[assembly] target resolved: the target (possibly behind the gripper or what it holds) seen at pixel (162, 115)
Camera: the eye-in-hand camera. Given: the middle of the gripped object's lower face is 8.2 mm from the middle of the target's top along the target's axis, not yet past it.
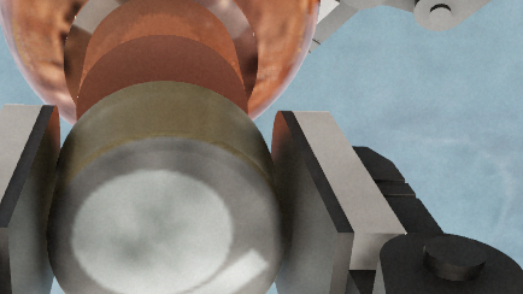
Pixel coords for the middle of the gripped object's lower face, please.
(165, 184)
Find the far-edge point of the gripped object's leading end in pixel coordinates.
(168, 277)
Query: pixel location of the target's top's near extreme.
(159, 33)
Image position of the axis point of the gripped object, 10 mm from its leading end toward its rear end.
(166, 217)
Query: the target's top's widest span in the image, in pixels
173
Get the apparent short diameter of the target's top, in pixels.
154
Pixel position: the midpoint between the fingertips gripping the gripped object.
(166, 191)
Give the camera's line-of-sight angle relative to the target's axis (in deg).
27
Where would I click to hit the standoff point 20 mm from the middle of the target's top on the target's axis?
(164, 190)
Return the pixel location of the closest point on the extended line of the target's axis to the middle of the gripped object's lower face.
(163, 143)
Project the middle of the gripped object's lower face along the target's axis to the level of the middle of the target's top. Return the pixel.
(164, 155)
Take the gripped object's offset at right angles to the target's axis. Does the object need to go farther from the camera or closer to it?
Closer to the camera, by 7 mm.
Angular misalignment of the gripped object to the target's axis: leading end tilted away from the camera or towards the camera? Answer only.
away
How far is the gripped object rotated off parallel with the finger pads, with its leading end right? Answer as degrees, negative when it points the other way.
0
